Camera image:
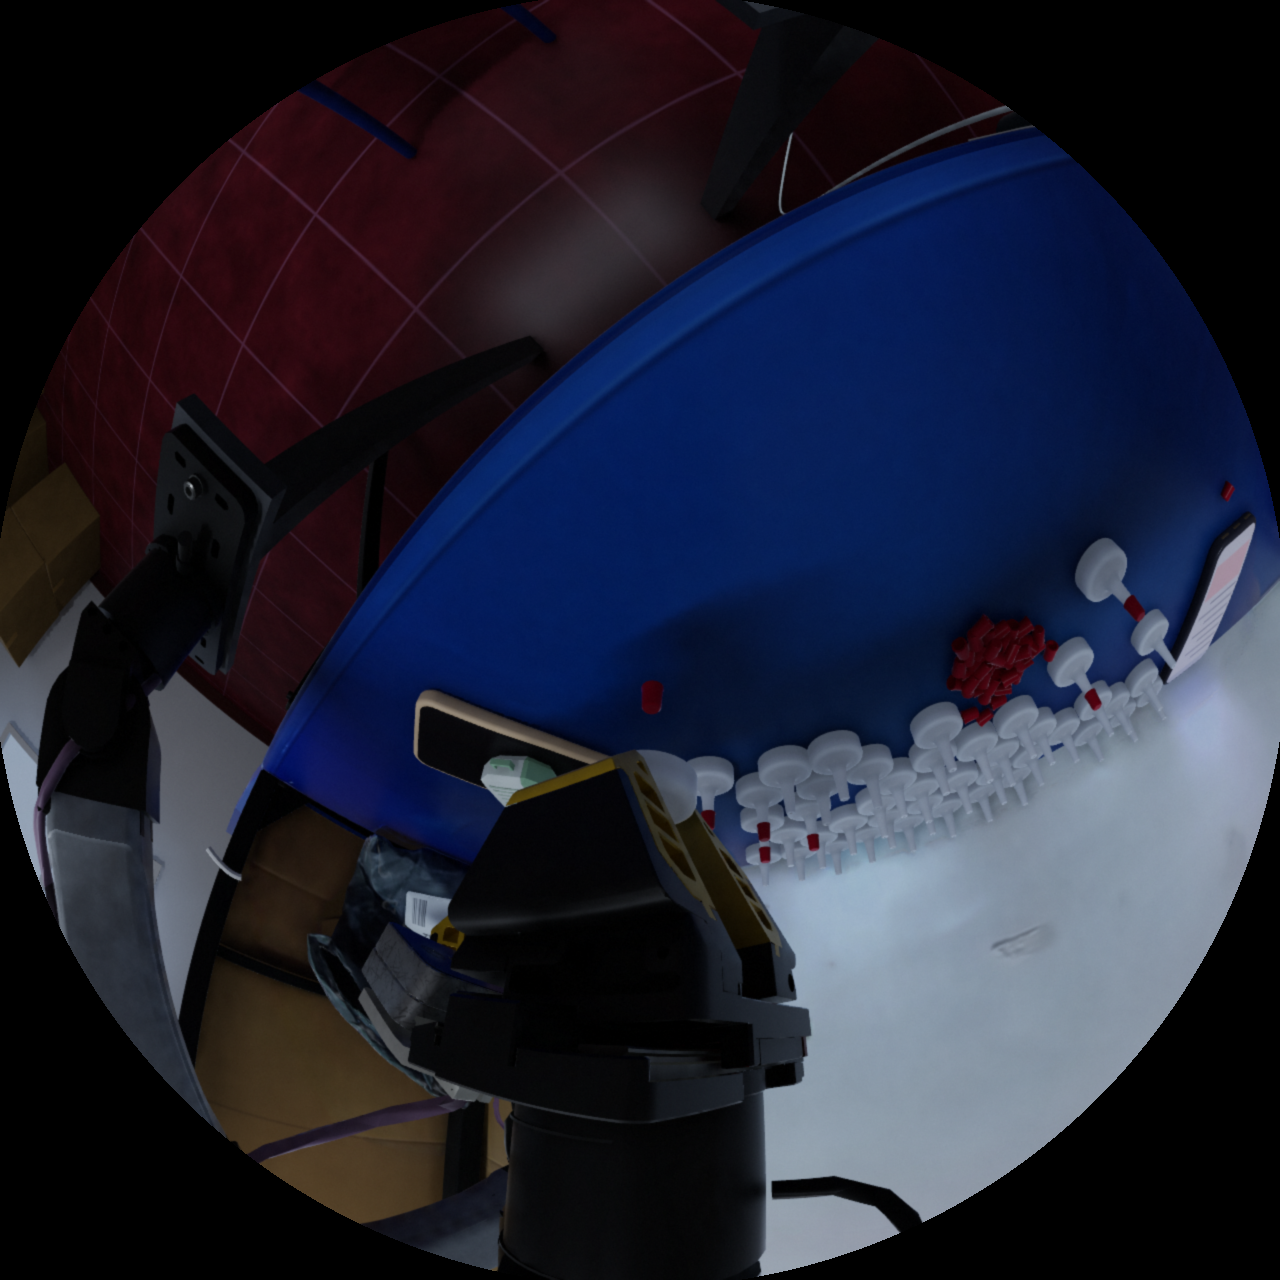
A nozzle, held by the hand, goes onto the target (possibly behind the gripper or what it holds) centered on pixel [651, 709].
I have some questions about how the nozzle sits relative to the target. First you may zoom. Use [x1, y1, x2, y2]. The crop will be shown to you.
[550, 660, 730, 840]
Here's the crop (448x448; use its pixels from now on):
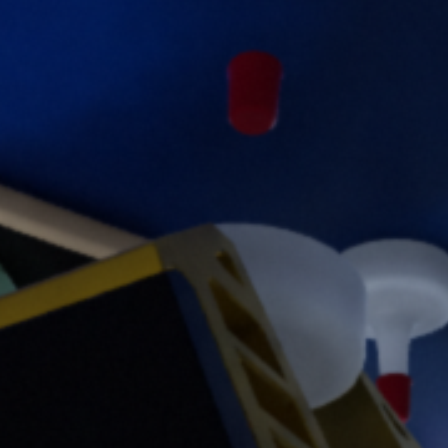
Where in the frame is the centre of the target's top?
(252, 123)
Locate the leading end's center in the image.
(249, 294)
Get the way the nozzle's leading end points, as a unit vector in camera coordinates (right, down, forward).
[0.11, -0.61, 0.78]
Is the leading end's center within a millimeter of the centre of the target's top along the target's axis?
No
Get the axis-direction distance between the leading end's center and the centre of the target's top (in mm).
25.1
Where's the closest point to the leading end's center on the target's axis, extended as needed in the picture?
(242, 271)
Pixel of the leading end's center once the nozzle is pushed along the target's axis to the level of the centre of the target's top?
(258, 148)
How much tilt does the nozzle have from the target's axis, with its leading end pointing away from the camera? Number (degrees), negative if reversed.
5
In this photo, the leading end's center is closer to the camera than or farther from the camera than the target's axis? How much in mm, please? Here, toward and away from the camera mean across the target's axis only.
6.2 mm farther
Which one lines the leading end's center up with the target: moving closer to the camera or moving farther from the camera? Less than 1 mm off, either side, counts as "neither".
Closer
